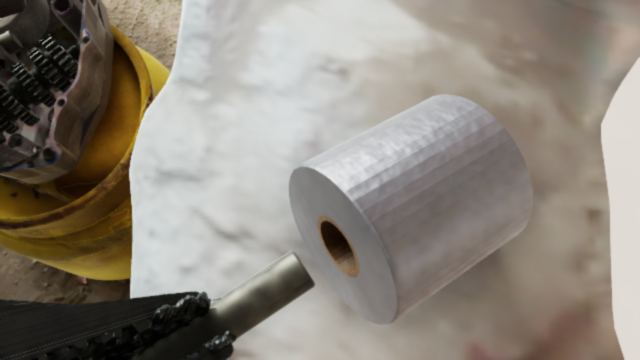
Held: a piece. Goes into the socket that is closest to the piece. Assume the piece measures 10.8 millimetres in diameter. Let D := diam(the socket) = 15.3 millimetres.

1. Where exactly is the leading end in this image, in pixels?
(304,267)

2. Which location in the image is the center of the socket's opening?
(337,246)

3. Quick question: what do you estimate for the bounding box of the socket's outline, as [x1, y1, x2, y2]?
[320, 220, 355, 272]

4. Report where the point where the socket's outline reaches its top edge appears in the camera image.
(322,221)

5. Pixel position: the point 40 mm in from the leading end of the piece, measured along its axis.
(168,357)

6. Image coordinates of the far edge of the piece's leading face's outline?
(304,267)

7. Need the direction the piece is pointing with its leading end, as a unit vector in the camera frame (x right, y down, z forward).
[0.83, -0.54, 0.12]

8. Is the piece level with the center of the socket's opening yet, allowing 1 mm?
no

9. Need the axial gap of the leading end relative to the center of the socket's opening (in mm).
10.8 mm

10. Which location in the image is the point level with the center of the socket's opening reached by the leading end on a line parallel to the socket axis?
(338,246)

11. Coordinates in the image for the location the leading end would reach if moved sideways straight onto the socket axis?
(304,267)

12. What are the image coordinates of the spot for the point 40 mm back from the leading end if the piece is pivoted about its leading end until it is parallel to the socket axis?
(159,355)

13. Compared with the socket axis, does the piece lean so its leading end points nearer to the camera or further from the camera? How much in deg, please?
nearer, 17°

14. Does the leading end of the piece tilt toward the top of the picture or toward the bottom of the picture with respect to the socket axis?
up

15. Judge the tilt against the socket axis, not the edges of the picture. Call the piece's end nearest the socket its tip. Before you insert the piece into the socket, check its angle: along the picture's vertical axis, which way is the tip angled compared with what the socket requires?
Up
